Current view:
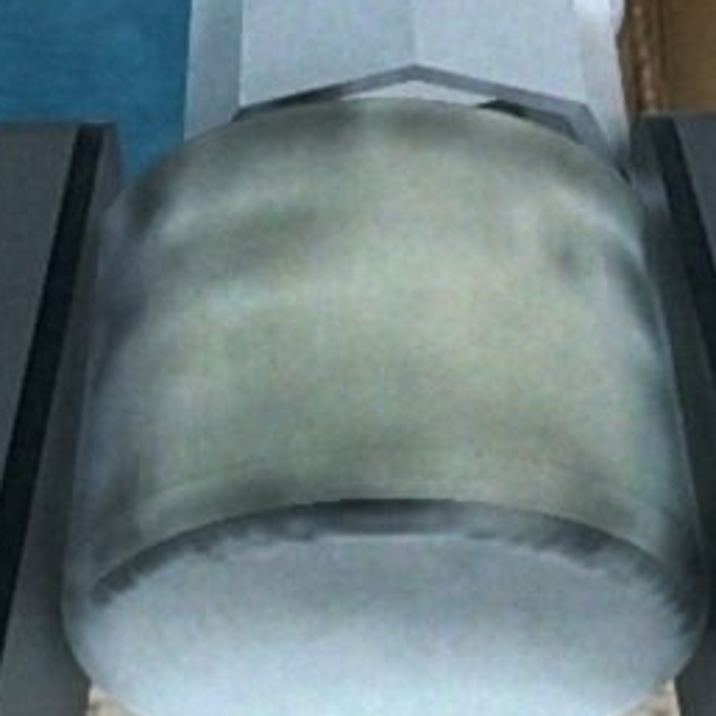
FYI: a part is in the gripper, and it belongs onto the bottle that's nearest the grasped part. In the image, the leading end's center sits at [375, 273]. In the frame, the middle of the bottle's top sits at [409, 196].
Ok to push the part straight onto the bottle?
Not yet. Tilt the part's back end 5 deg away from the camera, pivoting on its leading end. Move the part 2.1 mm right and 1.5 mm toward the camera. Then guide it straight on.
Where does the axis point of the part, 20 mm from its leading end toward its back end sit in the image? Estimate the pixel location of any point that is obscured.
[385, 630]
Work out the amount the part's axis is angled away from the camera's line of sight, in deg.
57 deg
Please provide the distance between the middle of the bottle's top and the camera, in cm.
10.1 cm
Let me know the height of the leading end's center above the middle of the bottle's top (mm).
4.0 mm
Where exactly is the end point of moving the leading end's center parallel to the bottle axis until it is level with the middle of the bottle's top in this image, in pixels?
[373, 210]
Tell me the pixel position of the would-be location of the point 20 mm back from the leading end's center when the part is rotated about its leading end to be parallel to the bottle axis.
[386, 643]
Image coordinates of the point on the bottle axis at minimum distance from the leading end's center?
[412, 259]
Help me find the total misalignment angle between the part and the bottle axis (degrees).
5 deg
